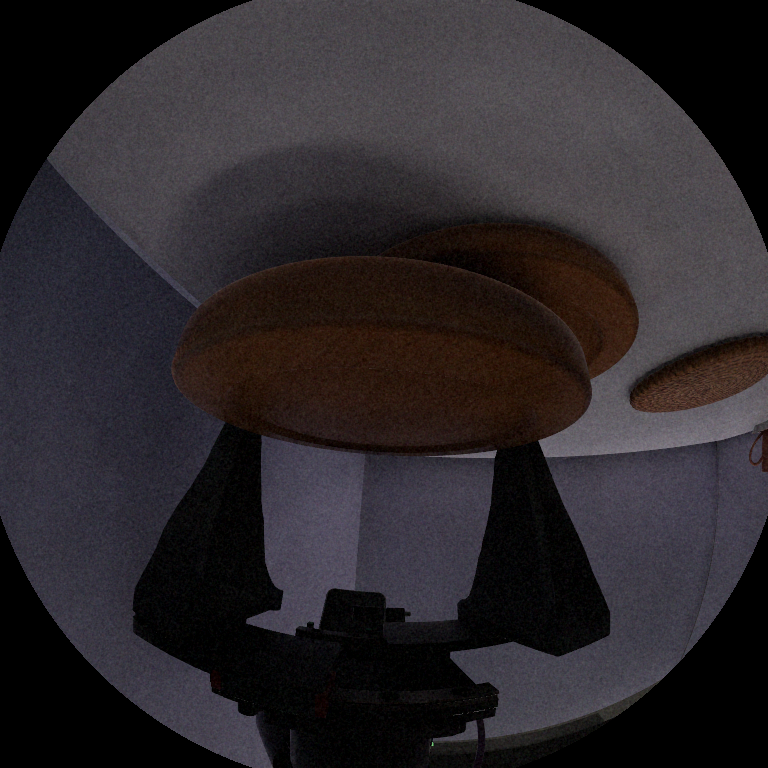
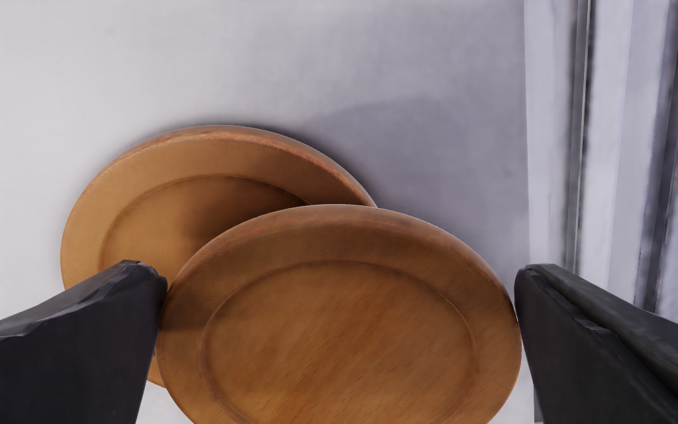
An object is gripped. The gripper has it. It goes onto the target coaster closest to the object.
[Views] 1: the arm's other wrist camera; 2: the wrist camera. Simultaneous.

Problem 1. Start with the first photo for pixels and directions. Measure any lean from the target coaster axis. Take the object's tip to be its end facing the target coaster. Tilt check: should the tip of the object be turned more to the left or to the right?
right
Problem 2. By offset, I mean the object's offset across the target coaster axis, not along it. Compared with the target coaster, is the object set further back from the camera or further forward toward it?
Further forward
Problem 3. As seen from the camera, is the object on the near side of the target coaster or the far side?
near
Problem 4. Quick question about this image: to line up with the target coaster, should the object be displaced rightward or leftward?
It should be displaced rightward.
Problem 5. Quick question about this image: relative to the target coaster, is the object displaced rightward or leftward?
It's displaced leftward.
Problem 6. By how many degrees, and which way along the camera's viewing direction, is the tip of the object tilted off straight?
3.0° away from the camera
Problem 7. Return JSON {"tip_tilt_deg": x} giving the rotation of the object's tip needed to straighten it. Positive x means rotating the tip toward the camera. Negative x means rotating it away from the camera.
{"tip_tilt_deg": 3.0}
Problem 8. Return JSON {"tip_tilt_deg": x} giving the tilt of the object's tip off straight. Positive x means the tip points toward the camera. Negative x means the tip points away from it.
{"tip_tilt_deg": -3.0}
